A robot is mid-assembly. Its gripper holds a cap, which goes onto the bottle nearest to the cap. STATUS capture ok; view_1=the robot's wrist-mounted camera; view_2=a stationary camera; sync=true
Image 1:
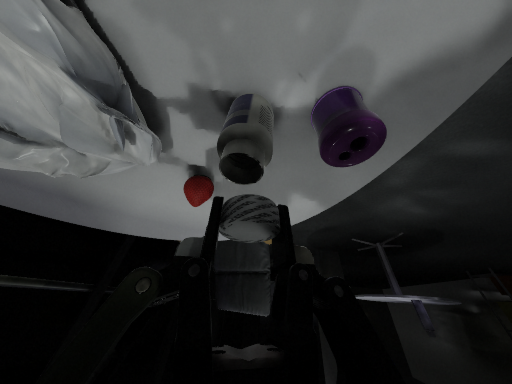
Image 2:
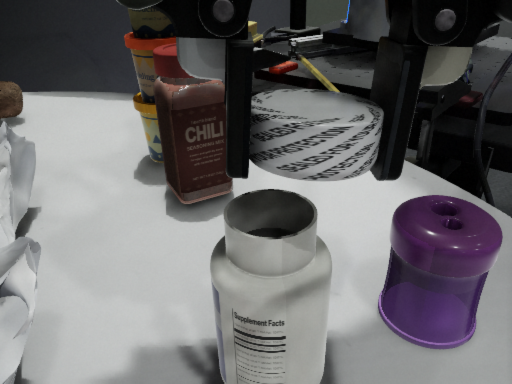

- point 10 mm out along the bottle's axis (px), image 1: x=239, y=180
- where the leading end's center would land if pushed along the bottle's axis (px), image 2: x=306, y=226
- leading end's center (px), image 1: x=250, y=210
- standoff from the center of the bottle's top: 26 mm
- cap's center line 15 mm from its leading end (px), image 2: x=314, y=107
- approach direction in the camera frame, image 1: [0.08, -0.80, 0.59]
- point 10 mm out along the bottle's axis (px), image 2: x=270, y=187
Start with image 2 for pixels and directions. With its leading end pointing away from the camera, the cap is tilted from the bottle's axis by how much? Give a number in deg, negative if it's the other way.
-3.4
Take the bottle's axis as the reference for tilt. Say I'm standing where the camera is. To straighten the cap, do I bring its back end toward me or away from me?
Toward
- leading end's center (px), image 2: x=309, y=155
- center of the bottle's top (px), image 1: x=241, y=170
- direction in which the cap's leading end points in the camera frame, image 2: [-0.04, 0.89, 0.44]
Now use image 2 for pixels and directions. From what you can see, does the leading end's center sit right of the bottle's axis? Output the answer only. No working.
yes
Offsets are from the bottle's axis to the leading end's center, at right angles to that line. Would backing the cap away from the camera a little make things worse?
No
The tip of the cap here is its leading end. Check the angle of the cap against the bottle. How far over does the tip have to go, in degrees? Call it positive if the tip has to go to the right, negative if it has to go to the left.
+3.2°
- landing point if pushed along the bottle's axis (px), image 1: x=253, y=182
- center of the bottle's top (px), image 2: x=270, y=211
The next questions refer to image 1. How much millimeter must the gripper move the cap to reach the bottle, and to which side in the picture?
11 mm to the left
